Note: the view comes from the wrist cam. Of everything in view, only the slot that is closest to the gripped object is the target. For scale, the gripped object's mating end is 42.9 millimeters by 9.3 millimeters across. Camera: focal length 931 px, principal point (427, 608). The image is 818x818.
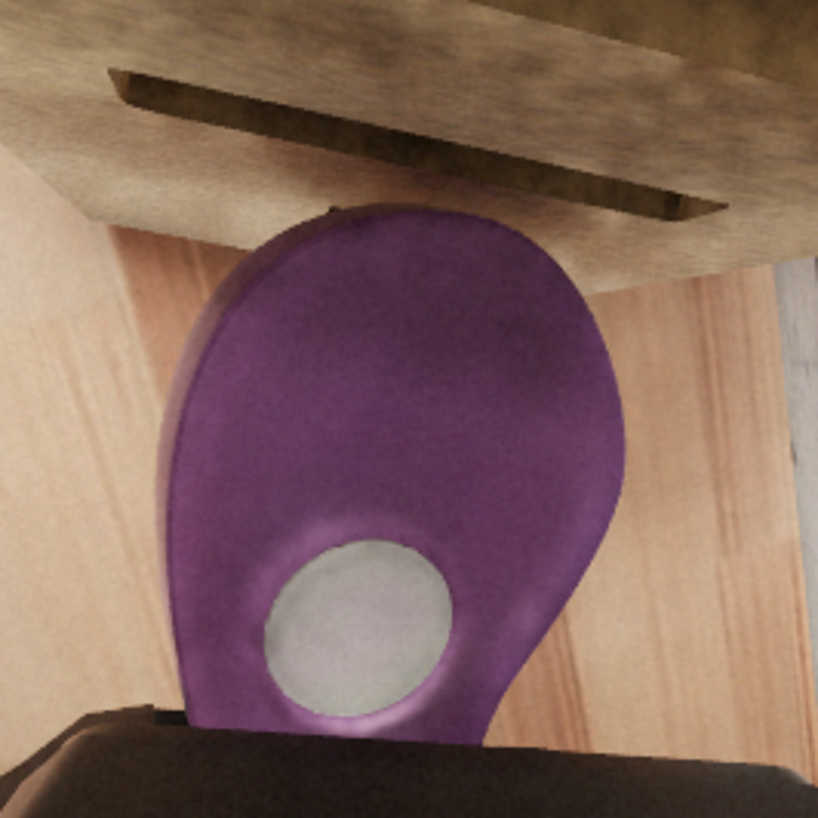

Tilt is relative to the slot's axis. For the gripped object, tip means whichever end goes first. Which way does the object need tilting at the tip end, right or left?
Right
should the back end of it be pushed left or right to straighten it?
left
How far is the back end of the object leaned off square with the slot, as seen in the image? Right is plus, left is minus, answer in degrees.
3°
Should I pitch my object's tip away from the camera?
Yes.
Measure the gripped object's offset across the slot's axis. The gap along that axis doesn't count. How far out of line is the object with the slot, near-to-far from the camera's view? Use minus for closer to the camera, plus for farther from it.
+7.2 mm
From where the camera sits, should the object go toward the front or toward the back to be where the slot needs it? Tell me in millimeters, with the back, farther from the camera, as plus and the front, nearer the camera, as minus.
-7.2 mm
